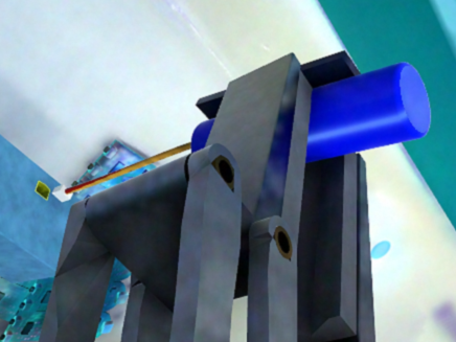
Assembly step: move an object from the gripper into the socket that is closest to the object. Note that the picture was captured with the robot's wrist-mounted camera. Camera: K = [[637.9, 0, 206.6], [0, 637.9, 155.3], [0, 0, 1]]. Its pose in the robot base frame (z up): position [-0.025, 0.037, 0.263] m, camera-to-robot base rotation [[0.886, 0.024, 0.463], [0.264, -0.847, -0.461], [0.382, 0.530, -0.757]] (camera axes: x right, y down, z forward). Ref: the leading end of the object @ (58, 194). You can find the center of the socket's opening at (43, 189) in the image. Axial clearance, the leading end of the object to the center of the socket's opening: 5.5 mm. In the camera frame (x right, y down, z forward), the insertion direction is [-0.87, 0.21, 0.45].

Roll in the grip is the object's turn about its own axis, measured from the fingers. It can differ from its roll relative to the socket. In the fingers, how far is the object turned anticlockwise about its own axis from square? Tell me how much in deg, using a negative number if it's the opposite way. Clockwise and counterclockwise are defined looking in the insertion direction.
2
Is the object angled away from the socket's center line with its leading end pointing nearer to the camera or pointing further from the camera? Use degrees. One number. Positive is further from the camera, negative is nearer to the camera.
12
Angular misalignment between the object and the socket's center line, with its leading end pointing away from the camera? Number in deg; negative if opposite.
12
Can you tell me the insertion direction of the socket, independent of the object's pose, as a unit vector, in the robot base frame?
[-0.55, -0.62, -0.56]
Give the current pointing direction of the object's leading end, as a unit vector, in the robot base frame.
[-0.37, -0.65, -0.66]
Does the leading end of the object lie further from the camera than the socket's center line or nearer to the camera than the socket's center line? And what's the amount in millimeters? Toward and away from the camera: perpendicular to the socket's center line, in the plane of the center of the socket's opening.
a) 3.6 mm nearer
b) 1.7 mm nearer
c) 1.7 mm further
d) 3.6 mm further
c
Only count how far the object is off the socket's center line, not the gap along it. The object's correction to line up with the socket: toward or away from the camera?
Toward
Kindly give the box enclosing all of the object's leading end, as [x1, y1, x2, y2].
[51, 186, 65, 202]
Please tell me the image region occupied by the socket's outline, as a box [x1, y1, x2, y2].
[36, 182, 49, 198]
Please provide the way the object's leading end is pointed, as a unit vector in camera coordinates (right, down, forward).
[-0.75, 0.19, 0.63]
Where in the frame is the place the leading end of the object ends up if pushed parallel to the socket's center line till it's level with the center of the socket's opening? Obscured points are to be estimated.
(47, 196)
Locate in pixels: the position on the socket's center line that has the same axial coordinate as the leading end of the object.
(53, 187)
